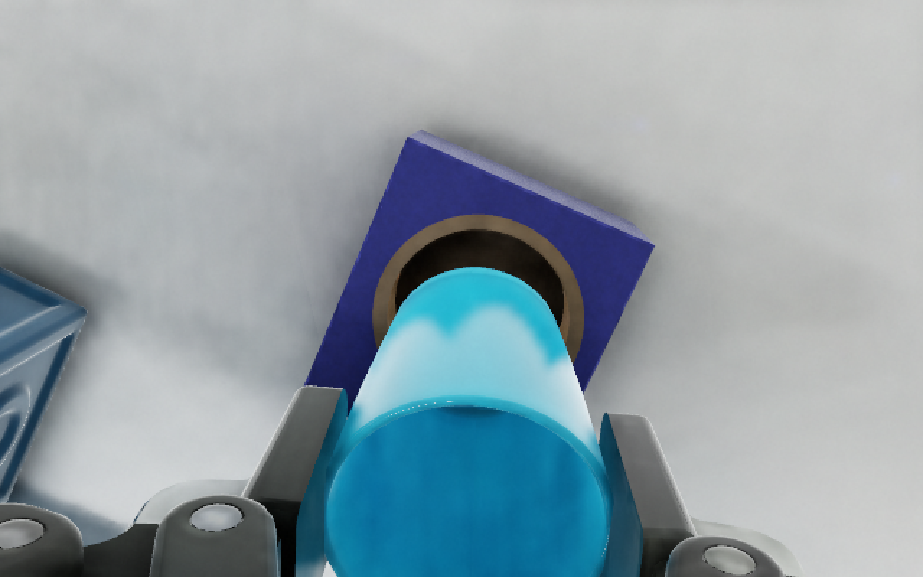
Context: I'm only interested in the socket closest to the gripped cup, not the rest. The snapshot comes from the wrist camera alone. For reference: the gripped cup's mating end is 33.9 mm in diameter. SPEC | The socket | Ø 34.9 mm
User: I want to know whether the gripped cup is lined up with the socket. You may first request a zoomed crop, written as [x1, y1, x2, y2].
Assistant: [310, 130, 730, 550]
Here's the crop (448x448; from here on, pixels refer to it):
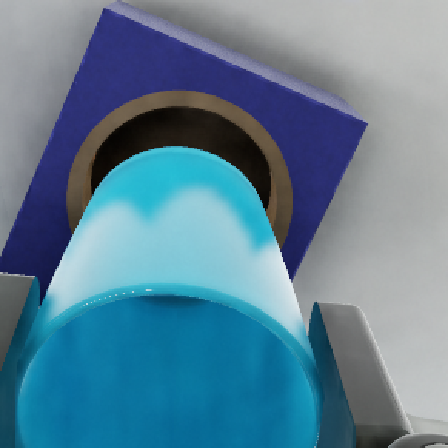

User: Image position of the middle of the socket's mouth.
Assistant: (179, 202)

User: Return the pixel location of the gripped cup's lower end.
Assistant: (176, 226)

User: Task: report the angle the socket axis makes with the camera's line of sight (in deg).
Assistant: 13.5

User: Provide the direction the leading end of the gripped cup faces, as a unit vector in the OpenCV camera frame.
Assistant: [0.04, -0.41, 0.91]

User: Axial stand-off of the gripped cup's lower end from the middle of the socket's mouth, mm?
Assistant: Hard to tell from nearly end-on: about 5 to 24 mm. A side view would help.

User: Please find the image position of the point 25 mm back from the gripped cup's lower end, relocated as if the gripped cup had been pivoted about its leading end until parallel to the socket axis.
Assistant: (172, 269)

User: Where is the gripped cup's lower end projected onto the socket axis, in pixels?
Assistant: (178, 213)

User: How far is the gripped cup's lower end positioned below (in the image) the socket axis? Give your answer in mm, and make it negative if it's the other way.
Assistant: 2

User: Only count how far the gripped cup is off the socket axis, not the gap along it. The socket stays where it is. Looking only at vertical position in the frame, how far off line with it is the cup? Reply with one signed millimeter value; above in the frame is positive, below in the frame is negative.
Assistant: -2 mm

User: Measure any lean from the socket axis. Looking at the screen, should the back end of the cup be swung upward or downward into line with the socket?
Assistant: upward

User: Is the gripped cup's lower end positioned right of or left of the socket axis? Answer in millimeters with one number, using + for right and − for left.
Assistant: 0

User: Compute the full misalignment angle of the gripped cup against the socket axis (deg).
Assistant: 12.9
